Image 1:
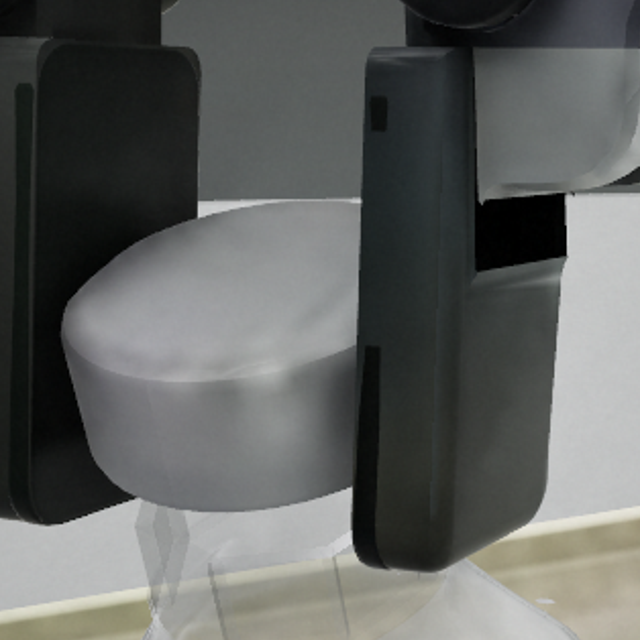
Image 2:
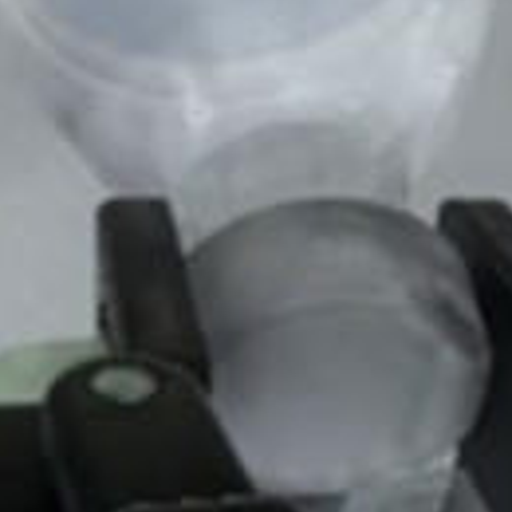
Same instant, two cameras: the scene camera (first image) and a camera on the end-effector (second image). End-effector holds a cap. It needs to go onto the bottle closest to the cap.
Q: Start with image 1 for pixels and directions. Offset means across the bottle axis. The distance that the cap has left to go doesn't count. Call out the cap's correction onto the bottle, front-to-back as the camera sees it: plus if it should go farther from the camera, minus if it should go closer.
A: -1.9 mm
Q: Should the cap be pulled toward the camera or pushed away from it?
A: pulled
